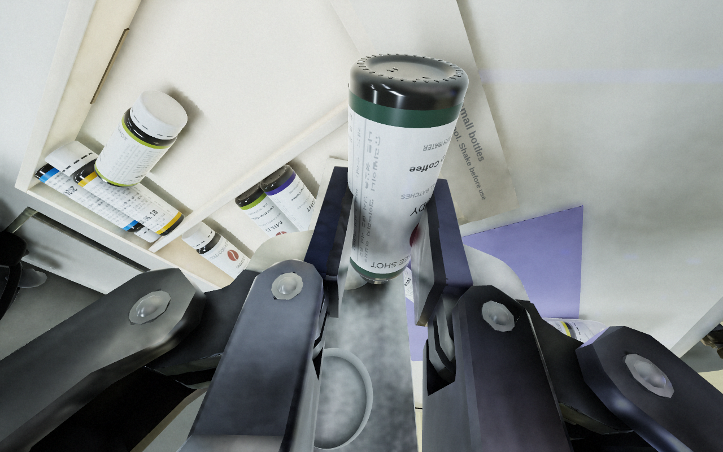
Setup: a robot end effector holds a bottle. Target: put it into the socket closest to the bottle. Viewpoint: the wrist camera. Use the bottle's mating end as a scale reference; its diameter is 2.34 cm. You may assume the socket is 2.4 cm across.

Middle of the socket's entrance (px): (346, 263)
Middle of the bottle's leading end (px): (376, 266)
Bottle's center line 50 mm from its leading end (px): (394, 158)
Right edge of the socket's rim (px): (373, 271)
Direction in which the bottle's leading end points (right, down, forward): [-0.05, 0.68, 0.73]
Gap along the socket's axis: 3.1 mm
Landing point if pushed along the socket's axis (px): (374, 270)
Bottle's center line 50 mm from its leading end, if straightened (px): (417, 161)

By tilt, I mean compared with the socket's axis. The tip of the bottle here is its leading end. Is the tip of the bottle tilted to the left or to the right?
The tip is tilted to the right.

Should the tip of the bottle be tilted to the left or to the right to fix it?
The tip should be tilted to the left.
